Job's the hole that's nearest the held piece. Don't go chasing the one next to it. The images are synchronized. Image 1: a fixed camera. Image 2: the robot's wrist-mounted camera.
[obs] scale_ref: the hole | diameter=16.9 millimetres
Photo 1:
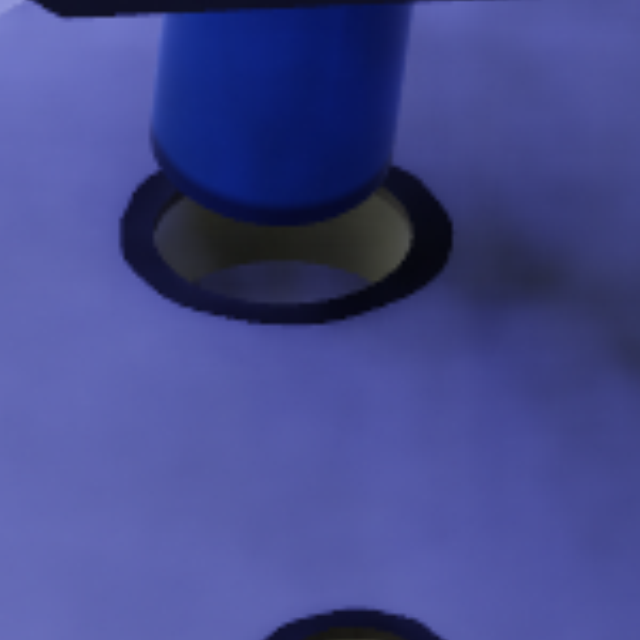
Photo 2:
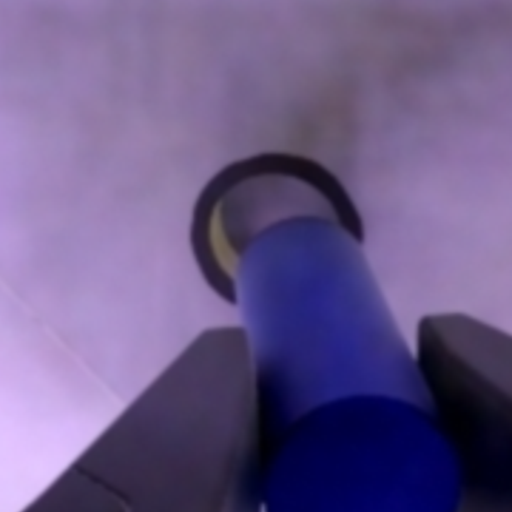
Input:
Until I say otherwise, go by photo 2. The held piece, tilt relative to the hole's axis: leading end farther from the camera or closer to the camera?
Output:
farther

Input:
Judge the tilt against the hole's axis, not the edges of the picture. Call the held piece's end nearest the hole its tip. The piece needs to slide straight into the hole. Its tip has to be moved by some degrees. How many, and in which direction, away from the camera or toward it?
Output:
8 degrees, toward the camera.

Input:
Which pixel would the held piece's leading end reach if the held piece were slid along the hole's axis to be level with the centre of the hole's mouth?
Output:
[311, 248]

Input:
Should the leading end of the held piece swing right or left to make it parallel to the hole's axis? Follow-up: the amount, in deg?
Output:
right, 10 deg

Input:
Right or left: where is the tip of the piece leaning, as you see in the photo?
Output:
left

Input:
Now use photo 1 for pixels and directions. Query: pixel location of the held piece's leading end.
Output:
[270, 143]

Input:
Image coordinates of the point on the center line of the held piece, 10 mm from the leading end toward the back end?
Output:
[284, 34]

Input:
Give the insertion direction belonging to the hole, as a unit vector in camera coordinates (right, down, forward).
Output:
[-0.03, 0.85, 0.52]

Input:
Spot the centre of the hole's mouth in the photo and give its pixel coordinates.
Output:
[283, 231]

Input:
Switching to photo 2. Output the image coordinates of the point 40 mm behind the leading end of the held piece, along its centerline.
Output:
[346, 433]

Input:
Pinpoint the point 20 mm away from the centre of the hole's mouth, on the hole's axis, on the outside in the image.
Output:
[250, 304]

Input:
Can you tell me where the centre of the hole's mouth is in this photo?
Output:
[275, 238]

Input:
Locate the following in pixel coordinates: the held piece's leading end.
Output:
[302, 279]

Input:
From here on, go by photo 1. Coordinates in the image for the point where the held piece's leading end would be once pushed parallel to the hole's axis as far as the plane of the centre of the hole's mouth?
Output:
[270, 270]
